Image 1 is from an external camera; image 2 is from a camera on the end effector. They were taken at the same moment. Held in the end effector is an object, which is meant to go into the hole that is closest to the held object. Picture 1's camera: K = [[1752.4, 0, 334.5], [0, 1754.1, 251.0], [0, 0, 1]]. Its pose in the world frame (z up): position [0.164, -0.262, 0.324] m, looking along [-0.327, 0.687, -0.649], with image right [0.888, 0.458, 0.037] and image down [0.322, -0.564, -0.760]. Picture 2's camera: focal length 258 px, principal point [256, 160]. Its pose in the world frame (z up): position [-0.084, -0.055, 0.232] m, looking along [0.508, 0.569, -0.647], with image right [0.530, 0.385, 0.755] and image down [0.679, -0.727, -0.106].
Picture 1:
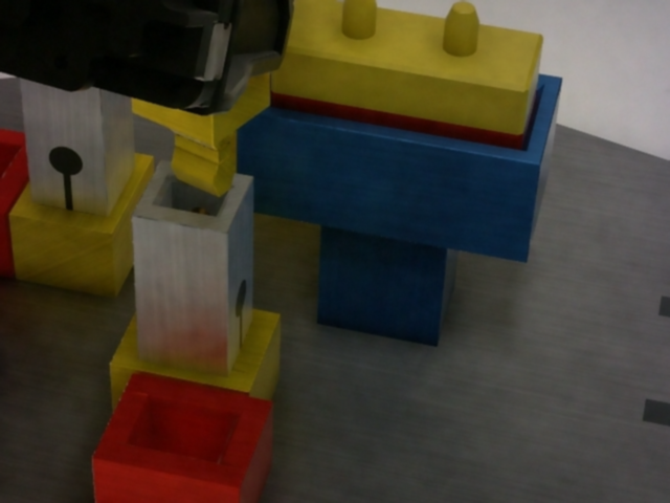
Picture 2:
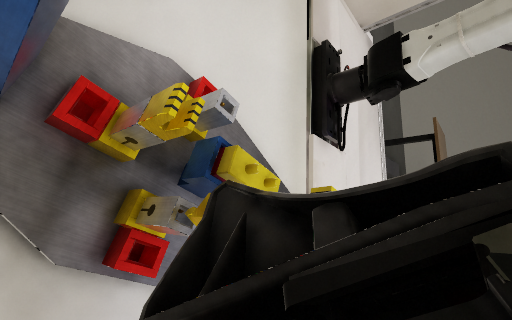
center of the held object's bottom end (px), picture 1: [203, 184]
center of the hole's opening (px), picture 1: [193, 195]
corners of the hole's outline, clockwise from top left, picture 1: [169, 175], [231, 186], [217, 215], [154, 203]
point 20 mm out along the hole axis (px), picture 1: [191, 122]
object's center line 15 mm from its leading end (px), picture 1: [202, 127]
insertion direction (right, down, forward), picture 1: [-0.04, 0.76, 0.65]
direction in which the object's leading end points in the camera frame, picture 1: [-0.02, 0.80, 0.60]
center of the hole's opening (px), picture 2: [186, 216]
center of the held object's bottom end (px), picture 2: [191, 217]
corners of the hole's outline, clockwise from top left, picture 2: [180, 205], [196, 213], [191, 228], [174, 220]
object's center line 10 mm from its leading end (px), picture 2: [200, 217]
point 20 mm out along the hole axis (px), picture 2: [204, 218]
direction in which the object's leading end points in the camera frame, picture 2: [-0.75, 0.17, 0.64]
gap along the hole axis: 0.0031 m
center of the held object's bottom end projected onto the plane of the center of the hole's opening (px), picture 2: [189, 217]
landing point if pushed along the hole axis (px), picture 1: [204, 195]

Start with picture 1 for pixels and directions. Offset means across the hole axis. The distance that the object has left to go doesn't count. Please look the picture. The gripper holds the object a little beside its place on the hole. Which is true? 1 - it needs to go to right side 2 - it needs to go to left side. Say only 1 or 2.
2

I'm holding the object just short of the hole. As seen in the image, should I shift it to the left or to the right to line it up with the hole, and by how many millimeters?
To the left, 2.3 mm

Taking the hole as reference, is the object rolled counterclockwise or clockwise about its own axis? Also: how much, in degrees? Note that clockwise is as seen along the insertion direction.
clockwise, 21 deg

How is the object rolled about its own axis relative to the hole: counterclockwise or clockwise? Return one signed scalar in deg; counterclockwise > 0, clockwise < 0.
-21

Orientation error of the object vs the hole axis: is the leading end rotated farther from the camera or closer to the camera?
closer

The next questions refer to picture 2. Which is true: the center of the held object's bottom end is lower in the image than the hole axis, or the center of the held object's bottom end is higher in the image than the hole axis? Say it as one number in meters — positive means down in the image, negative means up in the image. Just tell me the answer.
0.0001
